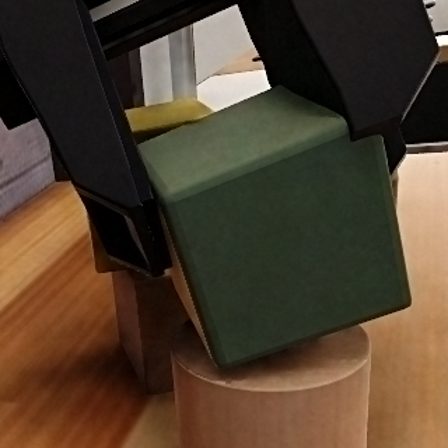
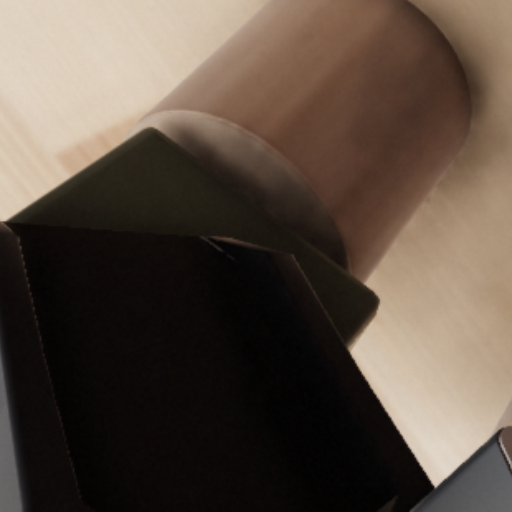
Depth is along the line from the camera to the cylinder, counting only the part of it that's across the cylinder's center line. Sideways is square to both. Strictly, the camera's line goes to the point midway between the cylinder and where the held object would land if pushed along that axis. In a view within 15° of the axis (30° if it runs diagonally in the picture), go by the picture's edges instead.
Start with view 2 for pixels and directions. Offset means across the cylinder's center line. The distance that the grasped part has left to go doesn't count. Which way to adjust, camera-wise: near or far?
Near.
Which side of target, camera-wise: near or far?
Far.
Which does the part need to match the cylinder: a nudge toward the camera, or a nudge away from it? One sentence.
It needs a nudge toward the camera.
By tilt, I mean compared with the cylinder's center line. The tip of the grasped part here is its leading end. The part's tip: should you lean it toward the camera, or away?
toward
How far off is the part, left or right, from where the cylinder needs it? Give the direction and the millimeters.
3.5 mm right
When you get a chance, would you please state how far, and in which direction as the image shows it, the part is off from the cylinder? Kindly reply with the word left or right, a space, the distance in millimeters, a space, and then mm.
right 3.5 mm
